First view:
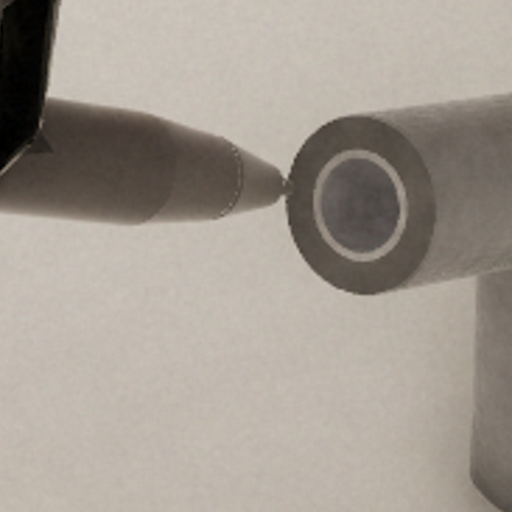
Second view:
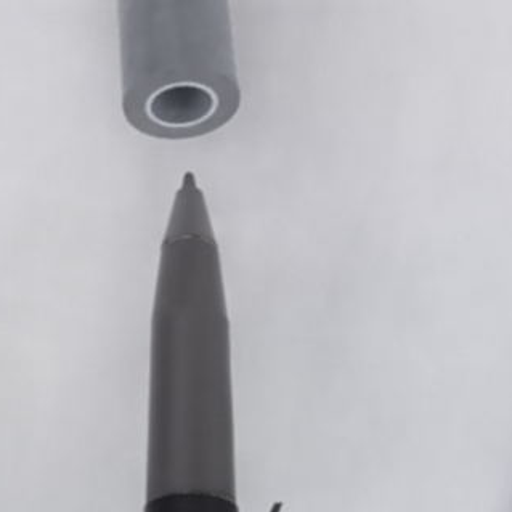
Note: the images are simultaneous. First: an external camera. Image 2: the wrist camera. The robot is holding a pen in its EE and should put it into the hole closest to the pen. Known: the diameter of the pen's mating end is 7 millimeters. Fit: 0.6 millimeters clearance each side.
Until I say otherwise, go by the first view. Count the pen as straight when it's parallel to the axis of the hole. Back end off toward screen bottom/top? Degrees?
Toward screen top, 9°

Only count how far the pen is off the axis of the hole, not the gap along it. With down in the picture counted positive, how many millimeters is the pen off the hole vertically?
-2.3 mm

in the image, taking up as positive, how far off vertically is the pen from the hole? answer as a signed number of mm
+2.3 mm

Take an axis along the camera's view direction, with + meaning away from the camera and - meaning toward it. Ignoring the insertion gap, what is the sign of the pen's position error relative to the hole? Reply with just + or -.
-
